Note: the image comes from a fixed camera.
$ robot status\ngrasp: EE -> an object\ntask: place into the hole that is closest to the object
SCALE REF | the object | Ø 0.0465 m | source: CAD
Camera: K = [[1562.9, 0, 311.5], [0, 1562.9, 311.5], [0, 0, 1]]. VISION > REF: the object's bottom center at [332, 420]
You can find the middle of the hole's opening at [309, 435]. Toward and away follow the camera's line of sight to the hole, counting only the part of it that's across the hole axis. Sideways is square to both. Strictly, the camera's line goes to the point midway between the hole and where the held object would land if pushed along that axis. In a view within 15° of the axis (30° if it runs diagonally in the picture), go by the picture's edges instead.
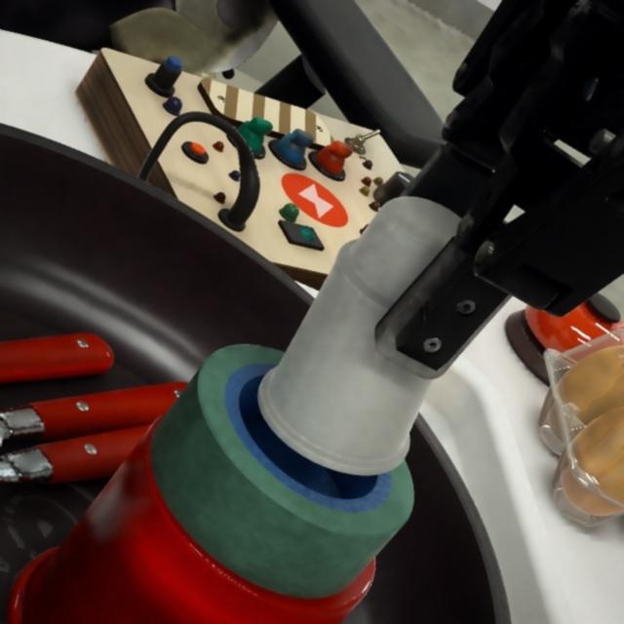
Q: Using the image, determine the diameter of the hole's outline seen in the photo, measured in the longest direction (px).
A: 165 px
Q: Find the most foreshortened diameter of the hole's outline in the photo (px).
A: 85 px
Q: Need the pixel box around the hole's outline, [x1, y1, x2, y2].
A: [238, 375, 378, 499]
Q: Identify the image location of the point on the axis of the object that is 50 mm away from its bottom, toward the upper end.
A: [402, 283]
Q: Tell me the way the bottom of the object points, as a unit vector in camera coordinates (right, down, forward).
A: [-0.37, 0.78, 0.50]
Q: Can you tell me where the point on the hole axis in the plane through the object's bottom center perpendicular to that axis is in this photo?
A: [324, 417]
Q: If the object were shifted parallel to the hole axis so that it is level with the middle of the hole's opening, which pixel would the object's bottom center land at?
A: [317, 438]
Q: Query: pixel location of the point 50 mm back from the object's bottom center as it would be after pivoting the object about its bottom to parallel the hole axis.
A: [433, 297]
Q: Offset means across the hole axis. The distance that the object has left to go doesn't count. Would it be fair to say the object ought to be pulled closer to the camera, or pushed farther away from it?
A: pulled
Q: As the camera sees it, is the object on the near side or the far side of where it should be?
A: the far side
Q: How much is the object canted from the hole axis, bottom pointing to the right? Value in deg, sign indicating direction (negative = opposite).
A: +10
